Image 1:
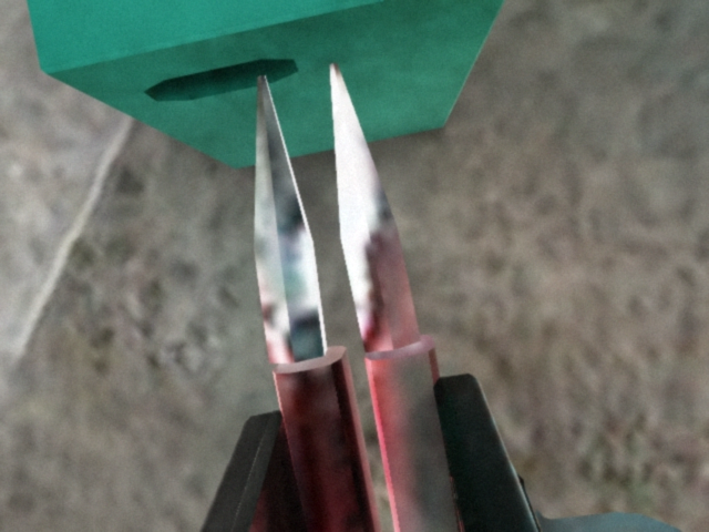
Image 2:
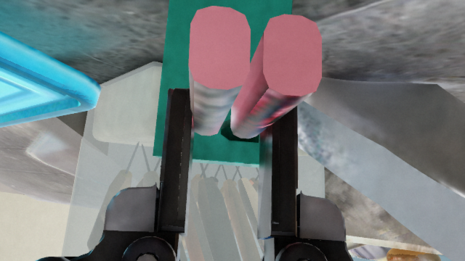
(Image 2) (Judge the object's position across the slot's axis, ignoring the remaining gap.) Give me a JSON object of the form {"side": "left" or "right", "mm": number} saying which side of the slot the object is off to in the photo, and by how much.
{"side": "left", "mm": 11.0}
